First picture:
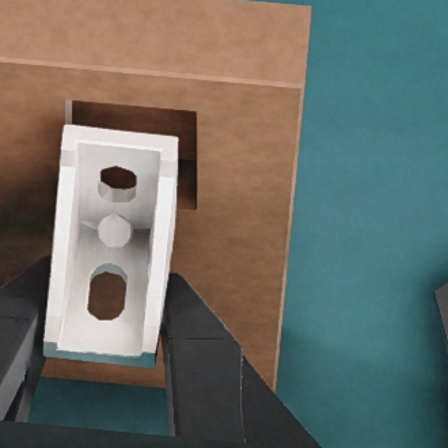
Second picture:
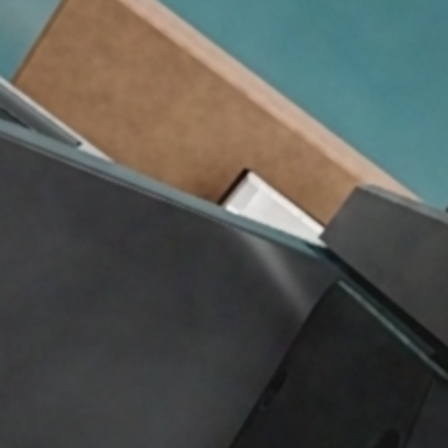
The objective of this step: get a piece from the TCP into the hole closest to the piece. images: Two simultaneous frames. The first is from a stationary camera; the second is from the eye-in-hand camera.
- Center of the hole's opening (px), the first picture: [130, 156]
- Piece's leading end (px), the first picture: [118, 176]
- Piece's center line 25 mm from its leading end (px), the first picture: [102, 305]
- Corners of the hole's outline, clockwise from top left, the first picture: [61, 99], [200, 111], [196, 210], [65, 198]
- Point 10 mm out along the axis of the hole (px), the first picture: [124, 206]
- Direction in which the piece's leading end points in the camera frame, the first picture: [0.10, -0.83, 0.56]
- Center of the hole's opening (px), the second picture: [243, 277]
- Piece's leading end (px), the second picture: [243, 273]
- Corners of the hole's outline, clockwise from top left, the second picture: [241, 164], [354, 247], [245, 381], [135, 307]
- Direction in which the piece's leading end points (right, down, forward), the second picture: [0.03, -0.40, 0.92]
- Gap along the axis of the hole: 6.0 mm
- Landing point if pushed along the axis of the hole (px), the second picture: [245, 260]
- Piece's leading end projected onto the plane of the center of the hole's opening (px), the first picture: [122, 146]
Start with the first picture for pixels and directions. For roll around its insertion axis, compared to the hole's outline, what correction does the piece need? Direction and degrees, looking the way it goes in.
Counterclockwise 2°
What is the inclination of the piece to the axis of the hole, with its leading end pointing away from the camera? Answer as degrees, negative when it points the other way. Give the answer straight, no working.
1
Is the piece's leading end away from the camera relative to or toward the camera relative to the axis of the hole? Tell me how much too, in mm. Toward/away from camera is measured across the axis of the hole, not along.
Toward, 2.5 mm
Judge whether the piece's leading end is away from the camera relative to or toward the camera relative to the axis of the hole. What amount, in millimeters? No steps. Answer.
Toward, 2.5 mm
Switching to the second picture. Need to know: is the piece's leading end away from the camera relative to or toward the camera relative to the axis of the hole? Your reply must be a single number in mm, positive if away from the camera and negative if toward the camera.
-3.0
